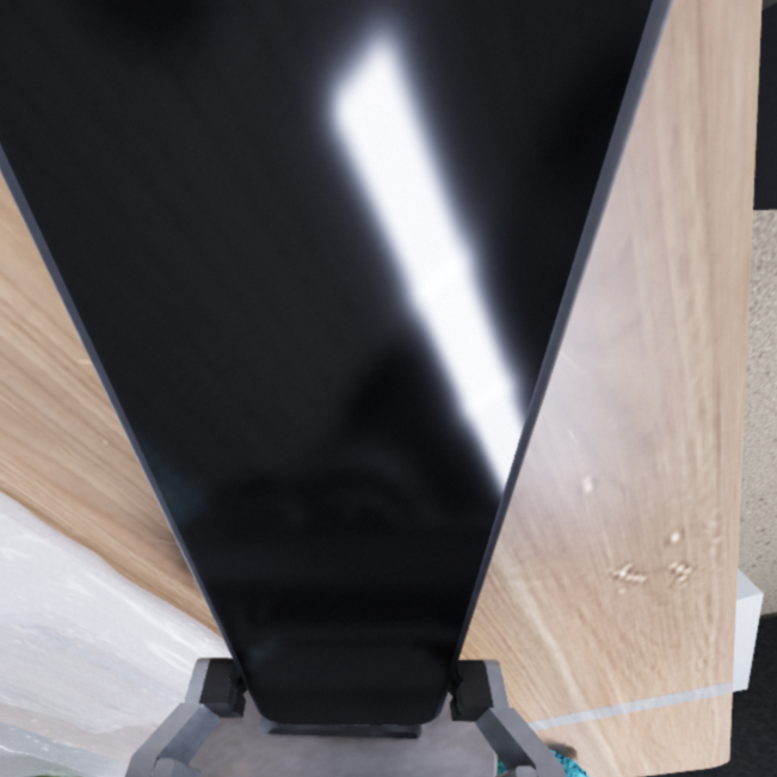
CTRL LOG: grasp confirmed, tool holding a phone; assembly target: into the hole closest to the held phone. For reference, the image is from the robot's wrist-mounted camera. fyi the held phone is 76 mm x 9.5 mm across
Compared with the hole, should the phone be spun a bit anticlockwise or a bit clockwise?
clockwise
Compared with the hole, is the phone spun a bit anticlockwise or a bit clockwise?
anticlockwise
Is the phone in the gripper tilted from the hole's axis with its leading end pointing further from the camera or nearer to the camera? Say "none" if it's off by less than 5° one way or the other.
none
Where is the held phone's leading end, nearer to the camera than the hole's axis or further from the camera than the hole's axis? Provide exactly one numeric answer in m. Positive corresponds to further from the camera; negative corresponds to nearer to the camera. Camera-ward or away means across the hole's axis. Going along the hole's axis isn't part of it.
-0.0028
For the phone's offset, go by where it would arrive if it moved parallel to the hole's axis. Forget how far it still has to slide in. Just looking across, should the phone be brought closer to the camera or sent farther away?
farther away
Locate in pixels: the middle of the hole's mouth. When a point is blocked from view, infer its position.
(339, 725)
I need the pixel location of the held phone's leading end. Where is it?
(349, 717)
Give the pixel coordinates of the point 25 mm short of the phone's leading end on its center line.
(347, 688)
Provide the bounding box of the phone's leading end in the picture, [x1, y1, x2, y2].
[277, 708, 422, 727]
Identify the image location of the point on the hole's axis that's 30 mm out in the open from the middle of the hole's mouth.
(333, 693)
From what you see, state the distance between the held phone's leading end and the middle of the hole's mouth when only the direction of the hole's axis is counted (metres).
0.0124
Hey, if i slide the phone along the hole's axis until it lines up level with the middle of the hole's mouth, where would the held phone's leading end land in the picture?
(351, 729)
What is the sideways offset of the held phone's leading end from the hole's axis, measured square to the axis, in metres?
0.0060
